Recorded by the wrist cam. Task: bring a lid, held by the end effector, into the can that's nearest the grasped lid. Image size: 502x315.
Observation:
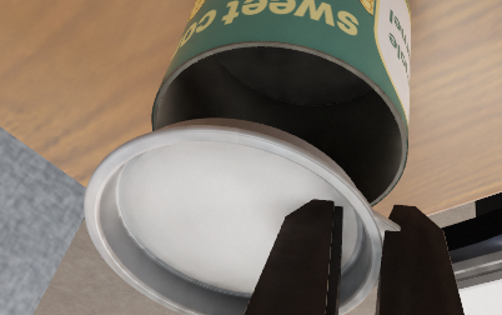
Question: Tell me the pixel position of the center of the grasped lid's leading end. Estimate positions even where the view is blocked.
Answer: (241, 218)

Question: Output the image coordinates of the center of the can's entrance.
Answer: (279, 146)

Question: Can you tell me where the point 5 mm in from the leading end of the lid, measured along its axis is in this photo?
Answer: (236, 234)

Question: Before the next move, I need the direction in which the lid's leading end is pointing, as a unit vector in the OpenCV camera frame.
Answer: [0.12, -0.67, 0.73]

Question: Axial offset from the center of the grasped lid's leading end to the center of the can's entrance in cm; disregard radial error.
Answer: 2.3 cm

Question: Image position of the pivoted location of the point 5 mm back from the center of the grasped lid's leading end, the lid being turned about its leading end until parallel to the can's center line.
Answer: (236, 235)

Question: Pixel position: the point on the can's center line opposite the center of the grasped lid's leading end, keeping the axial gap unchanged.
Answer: (264, 216)

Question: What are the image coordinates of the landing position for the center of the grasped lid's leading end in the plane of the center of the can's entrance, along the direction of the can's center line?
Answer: (258, 147)

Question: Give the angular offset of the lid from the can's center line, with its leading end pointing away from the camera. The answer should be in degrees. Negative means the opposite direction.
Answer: 5

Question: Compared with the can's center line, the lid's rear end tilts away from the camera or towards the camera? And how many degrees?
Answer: Towards, 5 deg

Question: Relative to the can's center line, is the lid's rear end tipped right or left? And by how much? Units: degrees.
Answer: Left, 2 deg

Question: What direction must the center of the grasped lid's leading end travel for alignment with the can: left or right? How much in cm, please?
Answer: Right, 0.5 cm

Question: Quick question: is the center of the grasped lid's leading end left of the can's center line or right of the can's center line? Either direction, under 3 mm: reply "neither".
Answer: Left

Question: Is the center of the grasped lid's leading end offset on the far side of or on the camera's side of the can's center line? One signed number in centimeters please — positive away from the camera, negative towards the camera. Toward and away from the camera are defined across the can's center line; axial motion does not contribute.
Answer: 0.2
